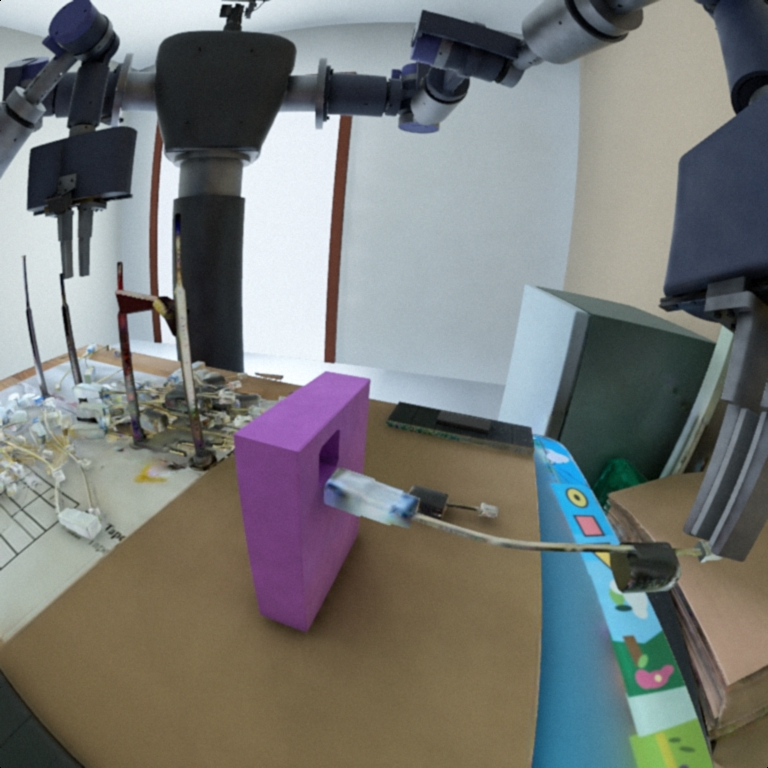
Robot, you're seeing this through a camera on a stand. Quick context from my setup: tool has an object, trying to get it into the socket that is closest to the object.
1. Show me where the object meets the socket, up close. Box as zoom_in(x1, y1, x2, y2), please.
zoom_in(230, 380, 440, 590)
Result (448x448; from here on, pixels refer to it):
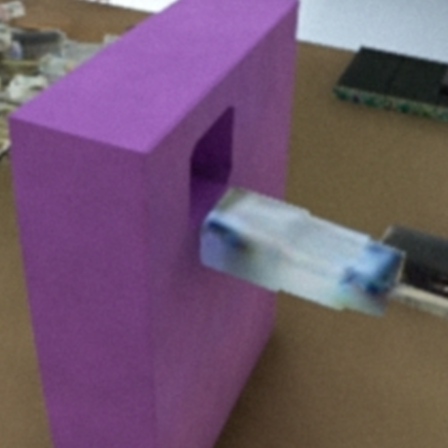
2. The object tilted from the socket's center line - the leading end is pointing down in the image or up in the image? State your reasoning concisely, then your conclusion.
Leading end at (215, 223)
30 mm back along its center line: (400, 280)
If it were straight, that would be at (404, 267)
The difference has a component of 13.2 px down in the image
At about 6.64 px/mm, that's 13.2 / 6.64 = 2.0 mm
Its rear end leans asin(2.0 / 30) = 4° that way, so its leading end points up in the image
Answer: Up
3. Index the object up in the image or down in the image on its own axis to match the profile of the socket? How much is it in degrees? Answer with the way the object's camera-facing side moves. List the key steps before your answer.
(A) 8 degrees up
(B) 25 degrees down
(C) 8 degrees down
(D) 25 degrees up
Across its leading end, its midline runs from (199, 246) to (230, 201)
Matched to the socket, that would run from (199, 242) to (230, 205)
So it's rolled about 8° down in the image
Answer: A
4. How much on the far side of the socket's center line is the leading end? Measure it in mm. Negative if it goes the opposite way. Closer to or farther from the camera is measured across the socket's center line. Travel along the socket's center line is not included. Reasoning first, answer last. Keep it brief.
Leading end at (215, 223), socket at (212, 165)
Gap along the axis ≈ 1.3 mm
Pushed straight in, it lands at (207, 221)
Its miss has a component of 8.6 px away from the camera
Scale that way ≈ 1.97 px/mm
Offset = 8.6 / 1.97 = 4.4 mm
Answer: 4.4
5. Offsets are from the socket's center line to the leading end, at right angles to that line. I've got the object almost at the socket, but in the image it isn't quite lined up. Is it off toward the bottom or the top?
bottom
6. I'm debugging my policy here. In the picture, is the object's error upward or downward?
Downward
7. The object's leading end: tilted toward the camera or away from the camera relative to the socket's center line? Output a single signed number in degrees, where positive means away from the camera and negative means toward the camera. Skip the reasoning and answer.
2
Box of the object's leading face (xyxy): [198, 180, 231, 266]
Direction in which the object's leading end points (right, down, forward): [-0.94, -0.22, 0.26]
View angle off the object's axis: 71 degrees
